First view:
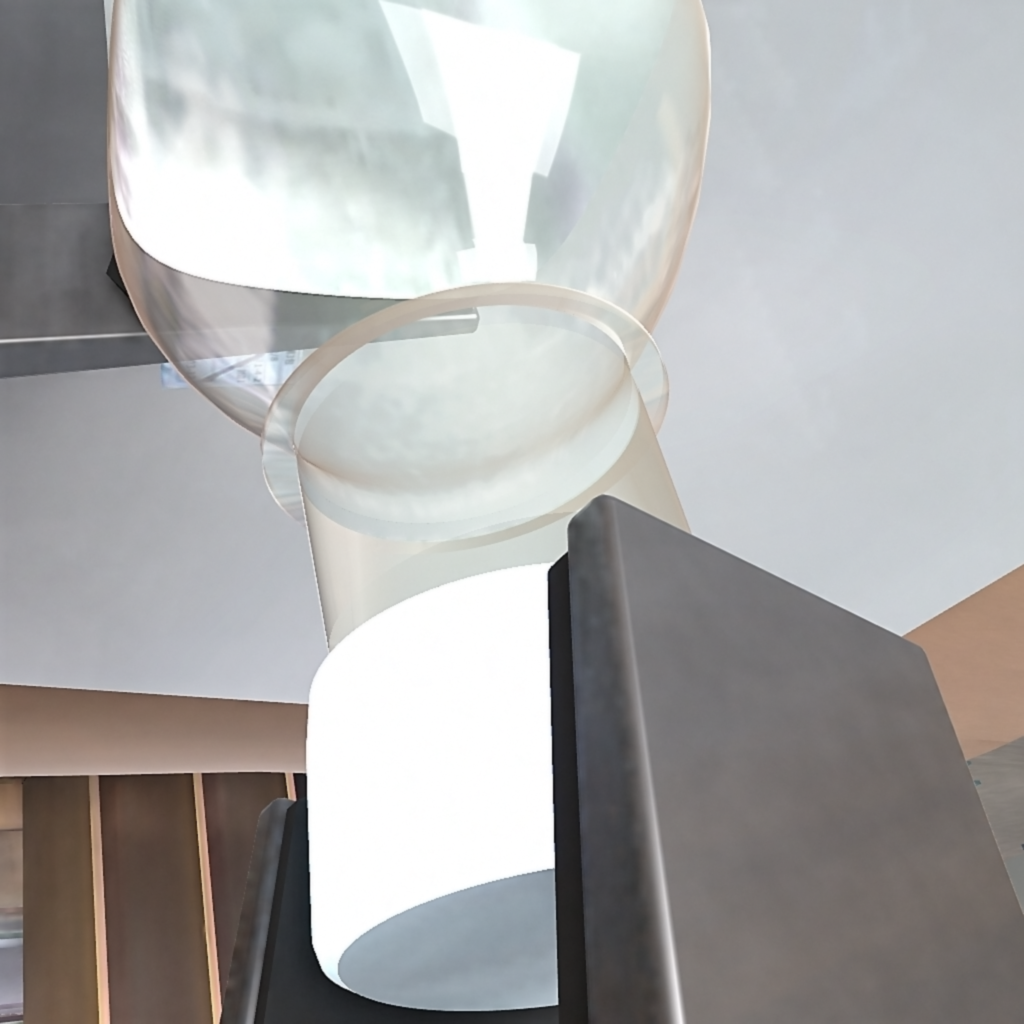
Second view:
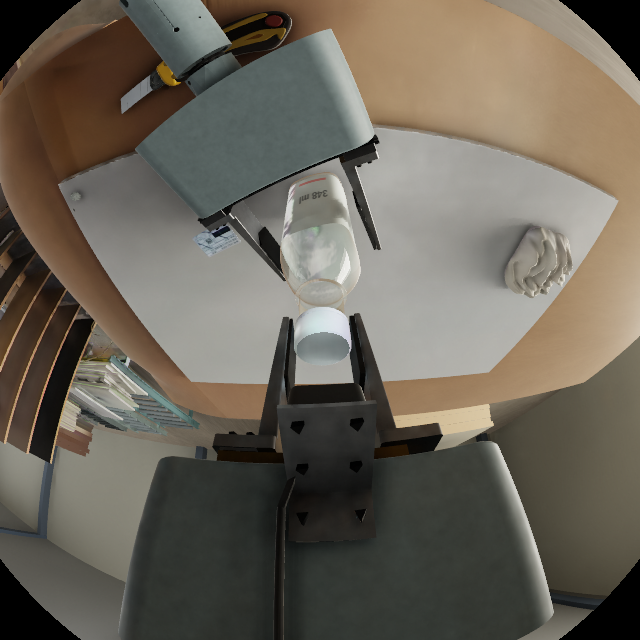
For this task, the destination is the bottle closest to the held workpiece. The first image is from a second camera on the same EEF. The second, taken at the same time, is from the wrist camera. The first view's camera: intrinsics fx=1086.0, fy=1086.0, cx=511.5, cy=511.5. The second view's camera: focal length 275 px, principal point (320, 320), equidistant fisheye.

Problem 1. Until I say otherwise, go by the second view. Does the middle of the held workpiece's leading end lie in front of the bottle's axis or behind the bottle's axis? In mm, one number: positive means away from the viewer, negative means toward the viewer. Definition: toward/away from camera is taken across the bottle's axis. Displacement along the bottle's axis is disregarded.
0

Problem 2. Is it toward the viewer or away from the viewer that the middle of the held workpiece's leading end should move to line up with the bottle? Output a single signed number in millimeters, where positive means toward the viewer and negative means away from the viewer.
0

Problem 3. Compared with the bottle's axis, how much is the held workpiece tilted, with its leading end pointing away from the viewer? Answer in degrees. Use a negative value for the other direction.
+7.6

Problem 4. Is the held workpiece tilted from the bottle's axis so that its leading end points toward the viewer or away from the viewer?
Away

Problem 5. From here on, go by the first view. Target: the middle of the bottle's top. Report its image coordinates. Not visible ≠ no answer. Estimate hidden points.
(519, 620)

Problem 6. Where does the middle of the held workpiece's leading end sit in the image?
(537, 691)

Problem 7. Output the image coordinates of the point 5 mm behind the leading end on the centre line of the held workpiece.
(546, 746)

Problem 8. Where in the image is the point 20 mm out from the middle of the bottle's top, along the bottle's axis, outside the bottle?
(580, 848)

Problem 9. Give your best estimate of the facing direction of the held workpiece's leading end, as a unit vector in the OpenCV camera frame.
[-0.13, -0.79, 0.60]

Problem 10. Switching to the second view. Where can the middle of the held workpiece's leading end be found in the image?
(322, 326)

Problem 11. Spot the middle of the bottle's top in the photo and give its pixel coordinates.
(321, 319)

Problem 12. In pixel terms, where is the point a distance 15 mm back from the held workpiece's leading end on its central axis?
(322, 343)

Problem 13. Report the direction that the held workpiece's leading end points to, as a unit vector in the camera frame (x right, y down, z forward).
[-0.03, -0.71, 0.70]

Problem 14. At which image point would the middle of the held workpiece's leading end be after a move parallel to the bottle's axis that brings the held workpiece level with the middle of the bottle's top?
(321, 319)

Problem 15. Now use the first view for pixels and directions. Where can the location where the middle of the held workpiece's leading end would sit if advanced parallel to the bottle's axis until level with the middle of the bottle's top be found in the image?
(518, 620)

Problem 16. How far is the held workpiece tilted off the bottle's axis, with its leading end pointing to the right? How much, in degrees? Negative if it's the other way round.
+5.2

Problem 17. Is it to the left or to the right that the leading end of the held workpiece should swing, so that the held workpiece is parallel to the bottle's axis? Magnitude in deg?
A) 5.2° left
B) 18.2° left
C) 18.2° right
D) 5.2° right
A

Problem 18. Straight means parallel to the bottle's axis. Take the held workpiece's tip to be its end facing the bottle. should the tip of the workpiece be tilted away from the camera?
no

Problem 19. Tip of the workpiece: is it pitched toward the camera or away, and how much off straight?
Away, 5.6°
